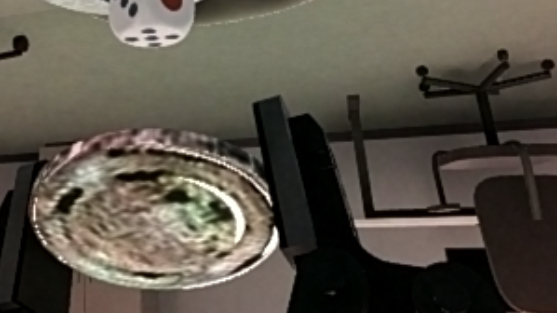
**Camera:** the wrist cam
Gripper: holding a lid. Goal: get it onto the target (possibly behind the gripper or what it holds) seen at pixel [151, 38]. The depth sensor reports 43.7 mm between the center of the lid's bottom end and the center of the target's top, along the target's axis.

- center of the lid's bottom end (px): [156, 212]
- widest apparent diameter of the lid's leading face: 253 px
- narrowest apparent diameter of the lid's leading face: 147 px
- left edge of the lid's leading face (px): [32, 209]
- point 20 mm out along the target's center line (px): [153, 113]
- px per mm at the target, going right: 3.8
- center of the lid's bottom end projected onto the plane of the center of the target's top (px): [152, 38]
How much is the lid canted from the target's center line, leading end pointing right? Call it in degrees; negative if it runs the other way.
+2
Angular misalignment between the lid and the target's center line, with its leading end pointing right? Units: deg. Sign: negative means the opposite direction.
+2
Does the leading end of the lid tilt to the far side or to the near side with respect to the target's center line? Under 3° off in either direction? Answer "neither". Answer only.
far side
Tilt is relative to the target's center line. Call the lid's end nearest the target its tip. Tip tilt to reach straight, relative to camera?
31° toward the camera.
